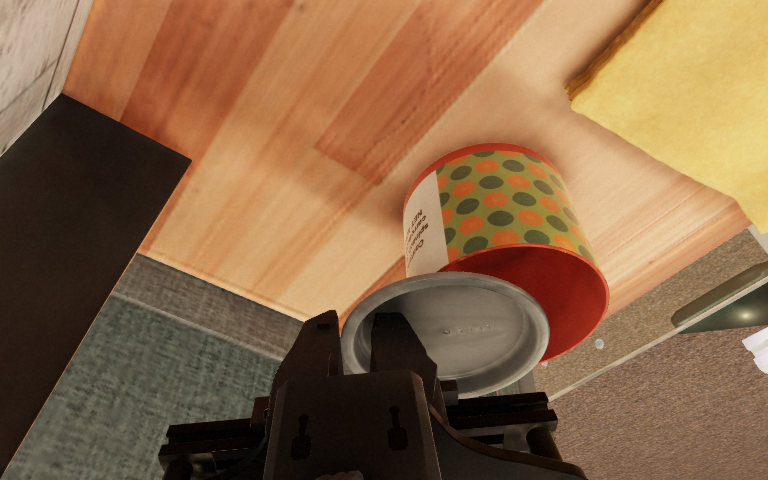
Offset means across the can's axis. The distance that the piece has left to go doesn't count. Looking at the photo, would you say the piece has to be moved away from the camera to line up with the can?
No
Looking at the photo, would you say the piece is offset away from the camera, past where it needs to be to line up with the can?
Yes
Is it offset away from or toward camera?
Away
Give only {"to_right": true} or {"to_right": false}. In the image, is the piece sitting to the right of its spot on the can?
{"to_right": false}
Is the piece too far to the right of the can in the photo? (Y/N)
N
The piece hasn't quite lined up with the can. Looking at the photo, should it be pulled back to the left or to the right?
It should be pulled back to the right.
